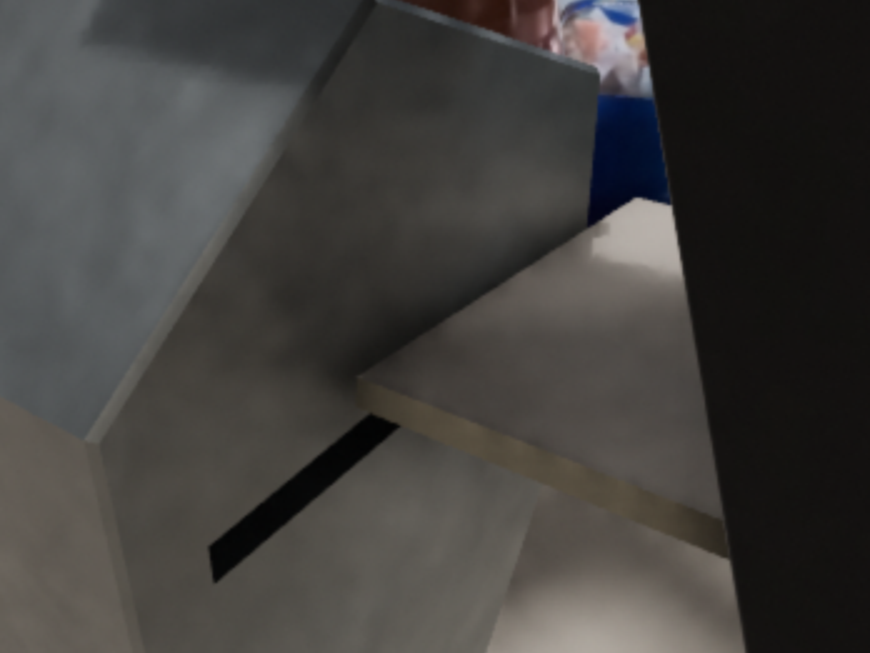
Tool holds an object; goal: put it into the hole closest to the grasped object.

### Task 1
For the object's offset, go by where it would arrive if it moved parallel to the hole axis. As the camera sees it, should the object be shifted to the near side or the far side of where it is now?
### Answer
the near side
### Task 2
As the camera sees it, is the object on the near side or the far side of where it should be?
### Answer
the far side
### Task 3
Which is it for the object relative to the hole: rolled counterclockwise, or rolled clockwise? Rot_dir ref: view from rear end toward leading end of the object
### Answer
Clockwise
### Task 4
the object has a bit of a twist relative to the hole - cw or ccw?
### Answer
cw
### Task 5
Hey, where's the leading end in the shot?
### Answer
[509, 292]
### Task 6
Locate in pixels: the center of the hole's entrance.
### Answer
[388, 417]
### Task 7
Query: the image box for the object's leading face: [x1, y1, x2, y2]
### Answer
[355, 197, 636, 407]
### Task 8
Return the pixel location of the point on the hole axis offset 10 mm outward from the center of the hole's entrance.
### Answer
[512, 469]
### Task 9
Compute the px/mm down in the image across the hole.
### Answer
14.4
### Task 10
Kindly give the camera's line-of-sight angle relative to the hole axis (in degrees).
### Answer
61
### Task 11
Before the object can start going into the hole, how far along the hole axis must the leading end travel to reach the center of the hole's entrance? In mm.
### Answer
0.8 mm
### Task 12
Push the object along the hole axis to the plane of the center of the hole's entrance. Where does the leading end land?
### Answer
[499, 289]
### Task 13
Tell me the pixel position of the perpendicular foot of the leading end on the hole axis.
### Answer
[398, 421]
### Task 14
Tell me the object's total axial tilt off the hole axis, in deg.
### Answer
1
